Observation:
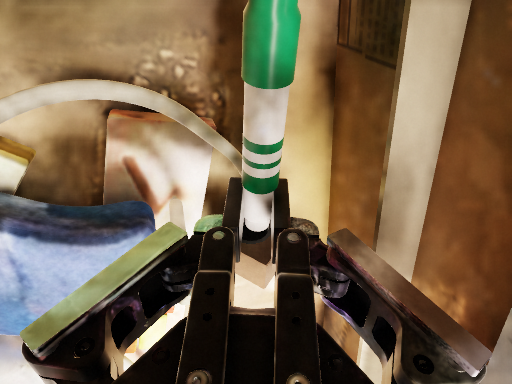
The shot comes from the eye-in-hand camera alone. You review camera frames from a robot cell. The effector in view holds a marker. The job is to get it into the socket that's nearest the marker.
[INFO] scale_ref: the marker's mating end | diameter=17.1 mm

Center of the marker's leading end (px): (257, 222)
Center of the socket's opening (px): (251, 226)
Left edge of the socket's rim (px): (233, 225)
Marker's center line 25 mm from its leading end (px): (259, 187)
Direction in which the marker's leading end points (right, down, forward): [-0.05, 0.72, 0.70]
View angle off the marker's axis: 41°
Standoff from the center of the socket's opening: 1.9 mm
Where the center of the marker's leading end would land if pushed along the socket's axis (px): (256, 224)
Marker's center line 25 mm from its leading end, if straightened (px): (258, 188)
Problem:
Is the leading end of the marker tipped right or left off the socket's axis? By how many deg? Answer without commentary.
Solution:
1° left
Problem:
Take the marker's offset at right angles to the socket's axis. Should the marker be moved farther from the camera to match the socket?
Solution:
No
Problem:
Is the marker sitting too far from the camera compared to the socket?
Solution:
Yes
